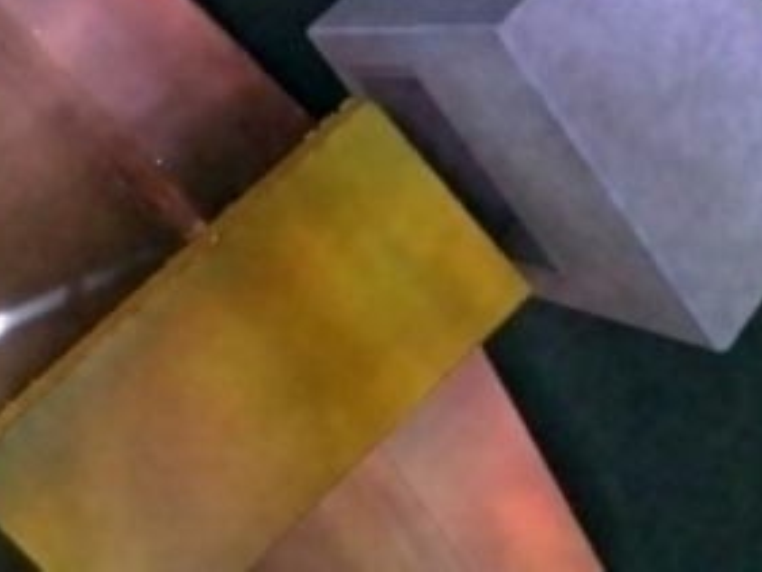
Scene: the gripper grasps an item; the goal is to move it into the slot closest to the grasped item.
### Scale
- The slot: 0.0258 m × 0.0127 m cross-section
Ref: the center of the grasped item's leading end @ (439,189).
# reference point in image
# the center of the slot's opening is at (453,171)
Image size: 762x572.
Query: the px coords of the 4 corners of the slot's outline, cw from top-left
(353,75), (417,78), (557,272), (484,253)

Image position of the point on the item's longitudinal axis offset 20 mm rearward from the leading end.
(288,329)

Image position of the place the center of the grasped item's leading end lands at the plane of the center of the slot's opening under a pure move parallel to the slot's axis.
(459,166)

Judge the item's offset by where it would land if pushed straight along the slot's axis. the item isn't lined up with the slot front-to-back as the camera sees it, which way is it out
forward, toward the camera

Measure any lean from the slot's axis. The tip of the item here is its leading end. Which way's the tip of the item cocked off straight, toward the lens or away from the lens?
Toward

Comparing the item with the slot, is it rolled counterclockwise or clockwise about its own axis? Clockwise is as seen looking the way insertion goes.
counterclockwise

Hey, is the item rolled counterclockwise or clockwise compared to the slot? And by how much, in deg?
13° counterclockwise

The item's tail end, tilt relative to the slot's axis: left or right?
left

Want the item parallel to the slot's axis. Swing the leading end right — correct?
no

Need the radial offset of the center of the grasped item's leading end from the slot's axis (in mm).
2
